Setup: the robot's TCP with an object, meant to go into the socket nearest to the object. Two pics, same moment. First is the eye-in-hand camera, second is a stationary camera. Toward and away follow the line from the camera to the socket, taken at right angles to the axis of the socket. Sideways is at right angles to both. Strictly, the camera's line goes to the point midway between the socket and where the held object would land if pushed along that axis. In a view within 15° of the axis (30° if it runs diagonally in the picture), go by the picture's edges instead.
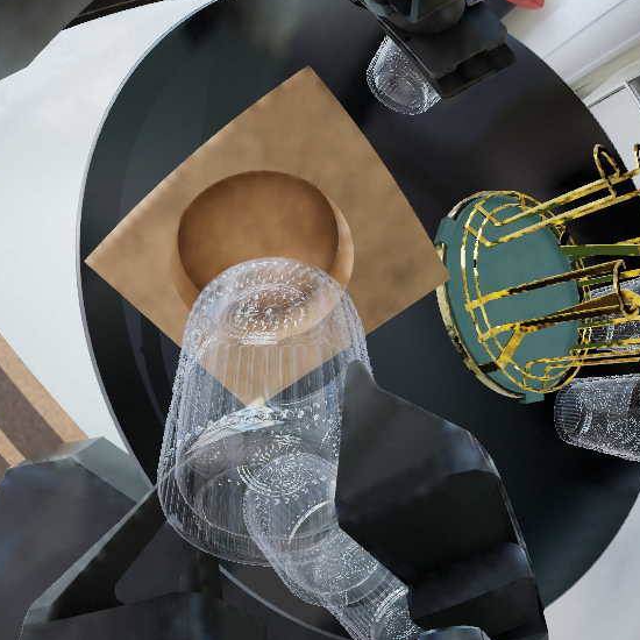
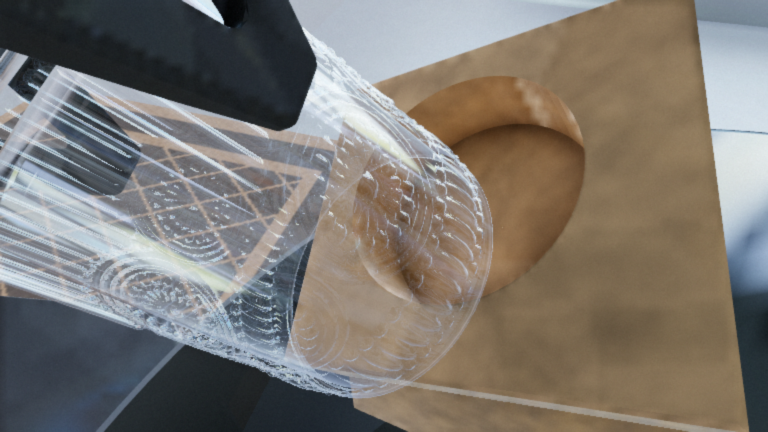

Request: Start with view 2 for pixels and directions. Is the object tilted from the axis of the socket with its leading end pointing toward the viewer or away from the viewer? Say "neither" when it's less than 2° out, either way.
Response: Toward

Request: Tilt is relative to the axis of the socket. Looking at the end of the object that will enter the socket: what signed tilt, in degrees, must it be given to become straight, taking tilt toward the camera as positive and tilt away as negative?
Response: -5°

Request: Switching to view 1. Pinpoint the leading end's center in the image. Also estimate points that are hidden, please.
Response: (273, 337)

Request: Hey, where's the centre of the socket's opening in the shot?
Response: (262, 261)

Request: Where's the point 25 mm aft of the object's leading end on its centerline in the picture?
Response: (274, 368)

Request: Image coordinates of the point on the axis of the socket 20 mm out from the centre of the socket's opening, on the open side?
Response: (266, 278)

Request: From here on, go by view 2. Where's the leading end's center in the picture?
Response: (376, 262)

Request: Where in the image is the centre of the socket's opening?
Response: (450, 181)

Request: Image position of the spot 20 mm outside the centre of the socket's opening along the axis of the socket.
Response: (418, 149)

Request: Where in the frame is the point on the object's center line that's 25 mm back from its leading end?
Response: (318, 228)

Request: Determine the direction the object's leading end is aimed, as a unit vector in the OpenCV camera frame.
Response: [0.62, 0.43, 0.65]

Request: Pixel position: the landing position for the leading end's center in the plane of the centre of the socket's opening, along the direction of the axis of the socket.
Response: (390, 270)

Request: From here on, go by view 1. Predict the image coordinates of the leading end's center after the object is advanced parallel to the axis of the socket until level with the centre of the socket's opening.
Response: (272, 329)
